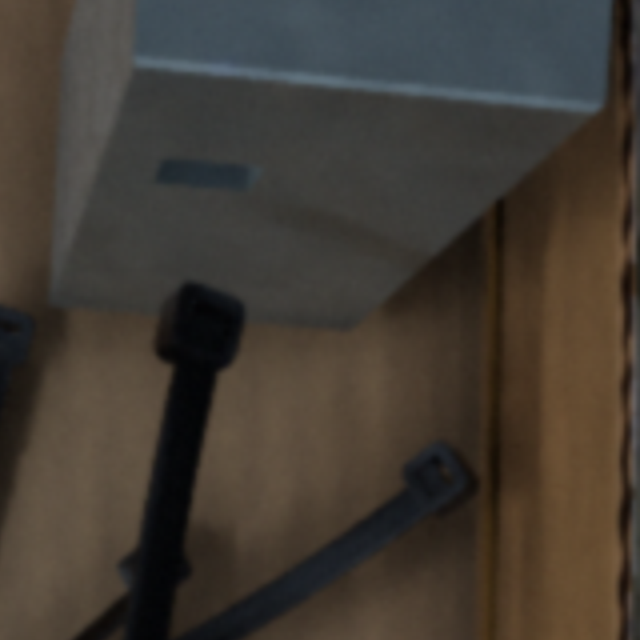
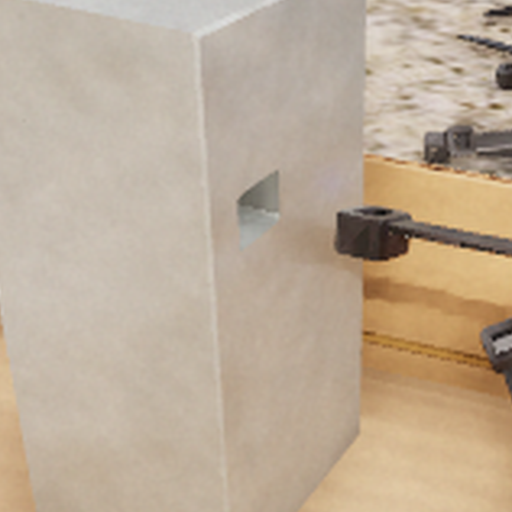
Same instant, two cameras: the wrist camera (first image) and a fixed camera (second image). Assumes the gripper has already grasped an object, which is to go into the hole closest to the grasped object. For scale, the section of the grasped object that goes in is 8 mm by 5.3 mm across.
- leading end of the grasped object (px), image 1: (204, 290)
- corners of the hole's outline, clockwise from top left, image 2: (236, 197), (278, 167), (280, 220), (239, 252)
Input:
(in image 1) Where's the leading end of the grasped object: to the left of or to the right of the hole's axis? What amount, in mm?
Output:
0 mm
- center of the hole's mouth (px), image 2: (259, 209)
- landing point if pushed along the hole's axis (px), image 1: (210, 174)
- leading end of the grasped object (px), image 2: (344, 227)
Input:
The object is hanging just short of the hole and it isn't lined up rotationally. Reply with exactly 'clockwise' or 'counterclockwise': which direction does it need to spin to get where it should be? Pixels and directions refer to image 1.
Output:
counterclockwise
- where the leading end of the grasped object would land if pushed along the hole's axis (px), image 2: (260, 207)
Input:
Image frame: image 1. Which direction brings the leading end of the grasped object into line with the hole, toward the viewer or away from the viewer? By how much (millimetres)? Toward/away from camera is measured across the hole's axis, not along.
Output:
0 mm
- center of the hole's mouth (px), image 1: (207, 175)
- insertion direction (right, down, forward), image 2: [-0.95, -0.24, 0.22]
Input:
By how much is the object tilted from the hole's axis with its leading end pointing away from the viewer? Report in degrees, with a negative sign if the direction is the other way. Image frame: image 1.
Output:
7
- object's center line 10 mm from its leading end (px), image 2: (420, 237)
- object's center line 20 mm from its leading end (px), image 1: (193, 488)
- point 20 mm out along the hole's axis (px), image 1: (196, 379)
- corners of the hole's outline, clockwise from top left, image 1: (163, 157), (265, 167), (249, 191), (152, 182)
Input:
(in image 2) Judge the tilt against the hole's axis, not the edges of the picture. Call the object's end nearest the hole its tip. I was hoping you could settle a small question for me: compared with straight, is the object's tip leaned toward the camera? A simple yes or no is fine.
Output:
No
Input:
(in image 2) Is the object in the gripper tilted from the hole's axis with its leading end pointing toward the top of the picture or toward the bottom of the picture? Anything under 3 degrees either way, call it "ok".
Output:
down
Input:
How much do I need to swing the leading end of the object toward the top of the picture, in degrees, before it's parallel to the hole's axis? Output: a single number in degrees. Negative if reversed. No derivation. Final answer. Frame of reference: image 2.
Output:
5
